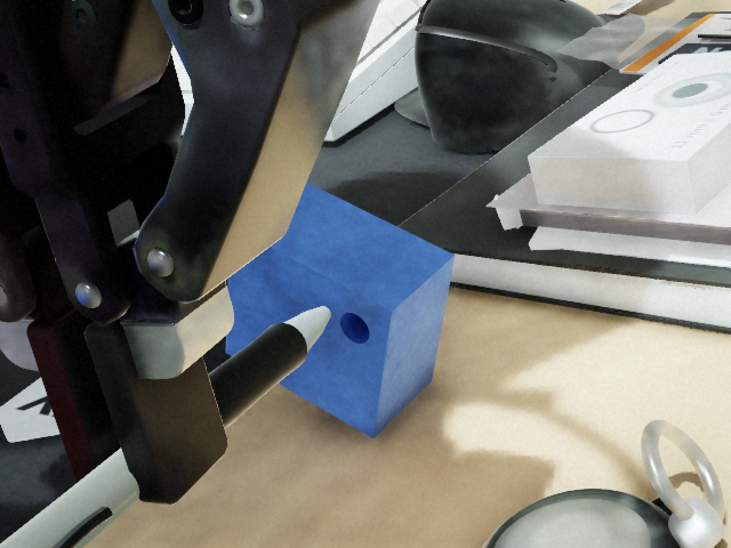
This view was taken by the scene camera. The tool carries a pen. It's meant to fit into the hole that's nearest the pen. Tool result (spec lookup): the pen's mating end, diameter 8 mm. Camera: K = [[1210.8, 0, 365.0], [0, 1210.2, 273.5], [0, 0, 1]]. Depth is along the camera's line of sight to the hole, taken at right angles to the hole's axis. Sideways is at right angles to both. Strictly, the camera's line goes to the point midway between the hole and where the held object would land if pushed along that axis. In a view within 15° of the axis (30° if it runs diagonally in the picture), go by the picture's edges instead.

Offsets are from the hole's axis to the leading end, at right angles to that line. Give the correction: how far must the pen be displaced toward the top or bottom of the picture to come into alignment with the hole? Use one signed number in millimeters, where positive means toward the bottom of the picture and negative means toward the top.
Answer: +7.5 mm
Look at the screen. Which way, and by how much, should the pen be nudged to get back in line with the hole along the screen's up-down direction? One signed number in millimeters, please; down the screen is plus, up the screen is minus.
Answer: +7.5 mm
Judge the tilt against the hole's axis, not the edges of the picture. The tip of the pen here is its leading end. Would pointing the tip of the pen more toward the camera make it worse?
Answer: No
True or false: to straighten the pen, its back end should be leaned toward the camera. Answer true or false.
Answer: false
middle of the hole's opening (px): [354, 328]
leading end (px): [324, 313]
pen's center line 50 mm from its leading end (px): [205, 411]
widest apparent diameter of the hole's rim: 36 px
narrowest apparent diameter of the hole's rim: 23 px
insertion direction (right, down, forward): [0.57, -0.47, 0.67]
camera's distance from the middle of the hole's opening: 29.2 cm
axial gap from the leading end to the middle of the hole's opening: 0.32 cm
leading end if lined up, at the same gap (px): [347, 334]
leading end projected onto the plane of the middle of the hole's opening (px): [332, 306]
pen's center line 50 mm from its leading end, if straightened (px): [185, 429]
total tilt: 10 degrees
